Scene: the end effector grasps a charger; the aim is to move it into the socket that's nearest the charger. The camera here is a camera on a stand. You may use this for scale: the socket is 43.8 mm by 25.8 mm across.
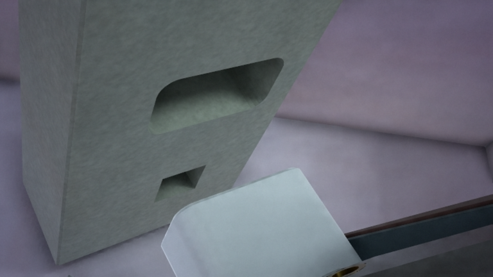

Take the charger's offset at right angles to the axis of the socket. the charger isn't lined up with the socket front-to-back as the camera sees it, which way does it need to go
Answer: forward, toward the camera

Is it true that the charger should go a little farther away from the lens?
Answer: No

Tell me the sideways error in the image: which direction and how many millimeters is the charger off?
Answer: Left, 13 mm

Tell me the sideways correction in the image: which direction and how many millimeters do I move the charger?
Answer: Right, 13 mm
